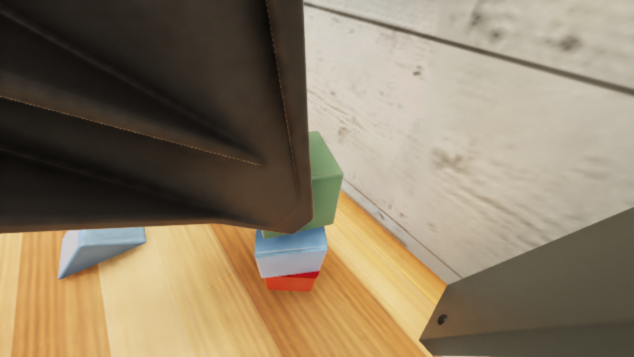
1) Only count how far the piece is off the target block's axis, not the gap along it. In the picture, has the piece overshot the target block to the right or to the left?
It has overshot to the right.
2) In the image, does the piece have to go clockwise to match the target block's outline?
Yes.
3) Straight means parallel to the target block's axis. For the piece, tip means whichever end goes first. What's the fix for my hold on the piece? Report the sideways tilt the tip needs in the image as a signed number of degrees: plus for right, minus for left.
-4°
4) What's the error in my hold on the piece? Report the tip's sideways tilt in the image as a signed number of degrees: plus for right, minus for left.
4°
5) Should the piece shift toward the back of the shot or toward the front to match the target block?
Toward the front
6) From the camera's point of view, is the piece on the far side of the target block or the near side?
The far side
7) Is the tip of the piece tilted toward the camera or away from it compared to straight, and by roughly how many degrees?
Toward the camera, 4°
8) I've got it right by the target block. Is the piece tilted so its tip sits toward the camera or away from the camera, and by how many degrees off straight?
Tip toward the camera, 4°
